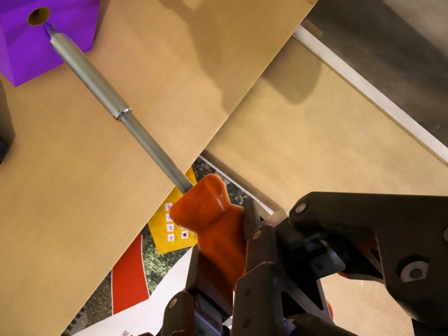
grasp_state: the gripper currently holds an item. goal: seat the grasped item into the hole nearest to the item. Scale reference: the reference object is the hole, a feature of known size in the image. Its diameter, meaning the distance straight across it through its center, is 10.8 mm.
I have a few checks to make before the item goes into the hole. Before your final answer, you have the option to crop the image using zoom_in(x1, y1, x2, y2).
zoom_in(0, 0, 110, 110)
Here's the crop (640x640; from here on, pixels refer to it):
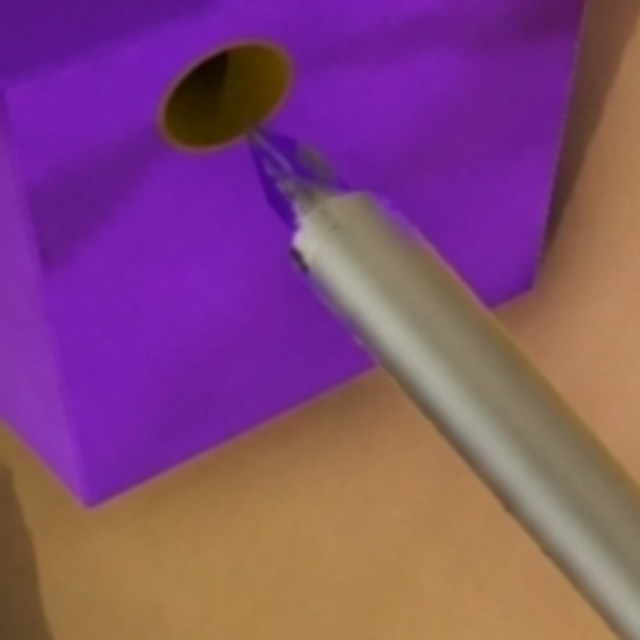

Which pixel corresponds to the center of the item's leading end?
(250, 128)

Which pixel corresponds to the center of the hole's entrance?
(227, 97)

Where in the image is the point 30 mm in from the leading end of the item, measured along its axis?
(497, 413)

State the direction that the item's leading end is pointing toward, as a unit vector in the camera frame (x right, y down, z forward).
[-0.66, -0.75, 0.00]

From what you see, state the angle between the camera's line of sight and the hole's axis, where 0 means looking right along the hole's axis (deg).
60°

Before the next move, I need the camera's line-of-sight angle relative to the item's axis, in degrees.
53°

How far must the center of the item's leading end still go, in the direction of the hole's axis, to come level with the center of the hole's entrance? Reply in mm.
4.6 mm

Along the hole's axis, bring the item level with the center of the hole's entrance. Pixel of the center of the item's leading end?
(207, 81)

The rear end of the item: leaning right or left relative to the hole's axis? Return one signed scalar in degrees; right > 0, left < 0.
-1

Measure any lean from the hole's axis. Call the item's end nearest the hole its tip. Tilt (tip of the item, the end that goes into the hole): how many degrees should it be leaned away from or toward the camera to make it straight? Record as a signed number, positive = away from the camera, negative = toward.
-8°

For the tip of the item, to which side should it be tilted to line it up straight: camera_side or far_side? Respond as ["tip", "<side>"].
["tip", "camera_side"]

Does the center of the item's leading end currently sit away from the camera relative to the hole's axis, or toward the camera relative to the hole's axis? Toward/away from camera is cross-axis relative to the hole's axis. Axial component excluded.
toward

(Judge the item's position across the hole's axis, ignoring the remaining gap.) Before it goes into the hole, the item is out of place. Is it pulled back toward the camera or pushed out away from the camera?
Pulled back
